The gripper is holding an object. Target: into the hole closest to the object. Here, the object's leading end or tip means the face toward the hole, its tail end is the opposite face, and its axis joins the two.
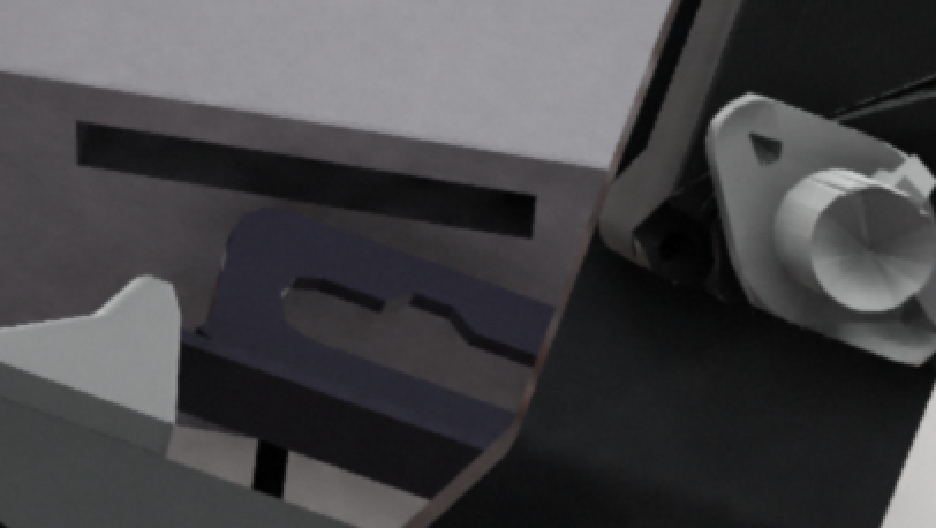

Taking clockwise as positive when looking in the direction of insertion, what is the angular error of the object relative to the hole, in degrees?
16°
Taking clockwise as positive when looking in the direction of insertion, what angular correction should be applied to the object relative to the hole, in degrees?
-16°
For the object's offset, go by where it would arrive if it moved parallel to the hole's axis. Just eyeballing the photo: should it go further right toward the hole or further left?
It should go further left.
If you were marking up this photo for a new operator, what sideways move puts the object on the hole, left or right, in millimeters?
Left, 14.8 mm
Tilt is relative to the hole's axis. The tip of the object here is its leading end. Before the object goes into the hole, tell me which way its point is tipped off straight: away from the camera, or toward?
Away
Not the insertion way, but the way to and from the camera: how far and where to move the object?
7.3 mm farther from the camera
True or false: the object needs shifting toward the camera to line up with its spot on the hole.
False
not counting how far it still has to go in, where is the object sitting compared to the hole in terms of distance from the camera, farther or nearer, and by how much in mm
nearer, 7.3 mm
